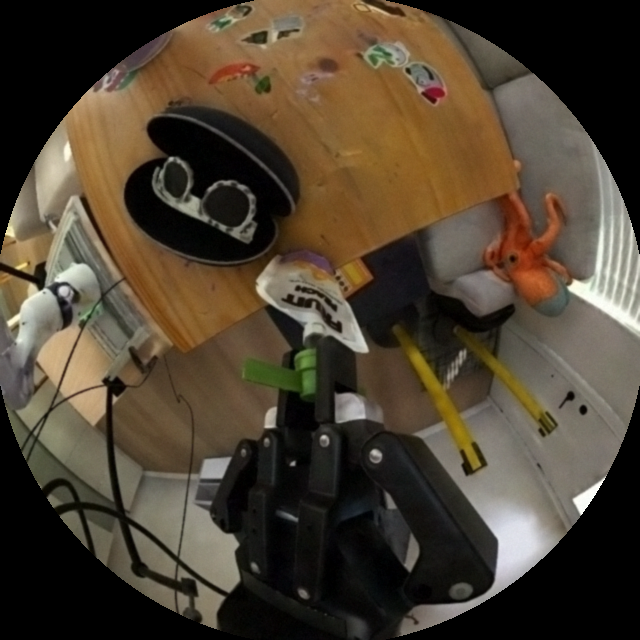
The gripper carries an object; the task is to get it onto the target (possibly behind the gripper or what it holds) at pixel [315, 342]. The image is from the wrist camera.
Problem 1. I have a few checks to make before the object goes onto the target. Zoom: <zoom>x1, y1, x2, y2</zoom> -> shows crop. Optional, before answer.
<zoom>250, 310, 350, 410</zoom>
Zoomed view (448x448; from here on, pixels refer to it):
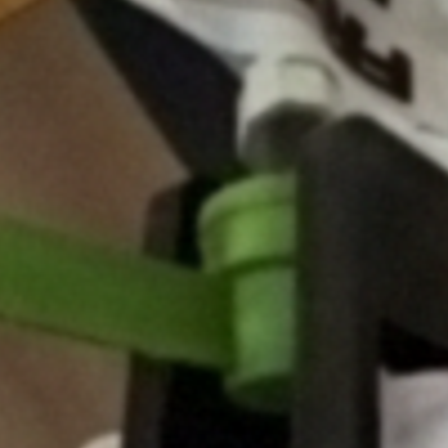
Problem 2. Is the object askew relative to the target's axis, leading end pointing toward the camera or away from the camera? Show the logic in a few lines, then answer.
If it were straight, the object would be seen about 37° from end-on
It's seen about 61° from end-on
Its back end leans 61 - 37 = 24° away from the camera, so its leading end points toward the camera
Answer: Toward
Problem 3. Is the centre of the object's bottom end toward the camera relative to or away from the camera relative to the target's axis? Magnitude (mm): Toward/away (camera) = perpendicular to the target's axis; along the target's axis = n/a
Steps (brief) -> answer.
Leading end at (285, 215), target at (294, 147)
Gap along the axis ≈ 9.2 mm
Pushed straight on, it lands at (281, 166)
Its miss has a component of 18.4 px away from the camera
Scale that way ≈ 7.46 px/mm
Offset = 18.4 / 7.46 = 2.5 mm
Answer: Away, 2.5 mm
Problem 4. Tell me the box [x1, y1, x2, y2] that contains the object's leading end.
[198, 170, 370, 254]
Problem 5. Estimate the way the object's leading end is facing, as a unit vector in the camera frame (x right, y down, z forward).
[-0.06, -0.78, 0.62]
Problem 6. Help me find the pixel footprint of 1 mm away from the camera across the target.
7.6
